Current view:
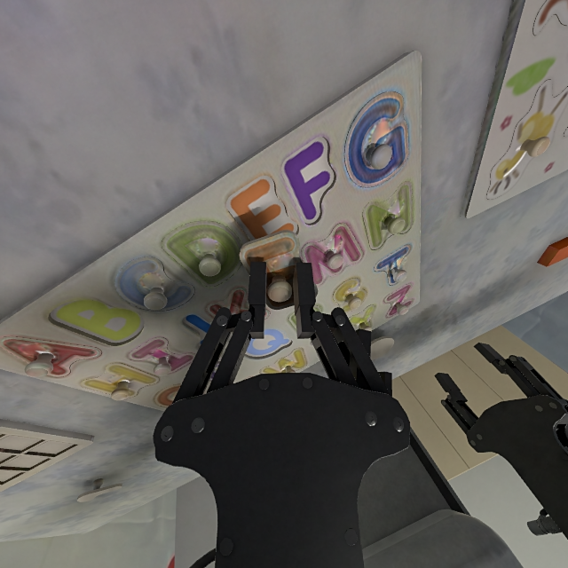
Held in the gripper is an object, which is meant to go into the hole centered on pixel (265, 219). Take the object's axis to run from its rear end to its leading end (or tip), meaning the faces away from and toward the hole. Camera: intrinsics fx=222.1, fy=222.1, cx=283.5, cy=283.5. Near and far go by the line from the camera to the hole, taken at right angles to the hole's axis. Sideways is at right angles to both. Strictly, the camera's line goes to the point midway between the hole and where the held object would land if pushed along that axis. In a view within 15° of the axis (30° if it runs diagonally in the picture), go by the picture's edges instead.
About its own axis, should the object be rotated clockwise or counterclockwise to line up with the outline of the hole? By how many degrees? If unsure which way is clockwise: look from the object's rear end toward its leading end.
8 degrees counterclockwise

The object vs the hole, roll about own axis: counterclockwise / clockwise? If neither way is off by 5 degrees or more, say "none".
Clockwise

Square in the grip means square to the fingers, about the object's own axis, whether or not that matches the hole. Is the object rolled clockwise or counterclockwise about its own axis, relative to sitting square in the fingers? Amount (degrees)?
23 degrees counterclockwise

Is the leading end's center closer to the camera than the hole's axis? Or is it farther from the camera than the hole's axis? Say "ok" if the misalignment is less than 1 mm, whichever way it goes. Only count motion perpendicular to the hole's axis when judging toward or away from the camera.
Farther

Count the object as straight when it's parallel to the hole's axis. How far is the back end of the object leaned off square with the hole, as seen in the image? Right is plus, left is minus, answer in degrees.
-12°

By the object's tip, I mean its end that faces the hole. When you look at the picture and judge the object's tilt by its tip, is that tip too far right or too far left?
The tip is too far right.

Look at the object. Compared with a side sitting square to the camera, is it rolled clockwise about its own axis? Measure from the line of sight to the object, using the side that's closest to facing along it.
No

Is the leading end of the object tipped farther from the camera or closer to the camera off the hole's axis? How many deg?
9 degrees farther

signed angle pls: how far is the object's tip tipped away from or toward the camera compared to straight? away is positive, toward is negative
+9°

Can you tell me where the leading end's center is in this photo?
(281, 272)

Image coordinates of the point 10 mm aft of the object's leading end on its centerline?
(282, 283)

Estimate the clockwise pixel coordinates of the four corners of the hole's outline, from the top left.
(220, 202), (267, 168), (302, 232), (264, 258)

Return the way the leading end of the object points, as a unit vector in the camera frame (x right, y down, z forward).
[-0.06, -0.60, 0.80]

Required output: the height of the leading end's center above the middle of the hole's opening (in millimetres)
35.6

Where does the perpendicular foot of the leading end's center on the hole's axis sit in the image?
(284, 247)

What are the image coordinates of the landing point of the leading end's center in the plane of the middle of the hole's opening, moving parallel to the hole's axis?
(264, 241)

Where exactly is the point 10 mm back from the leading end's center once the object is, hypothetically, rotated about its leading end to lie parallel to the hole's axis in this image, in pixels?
(287, 284)
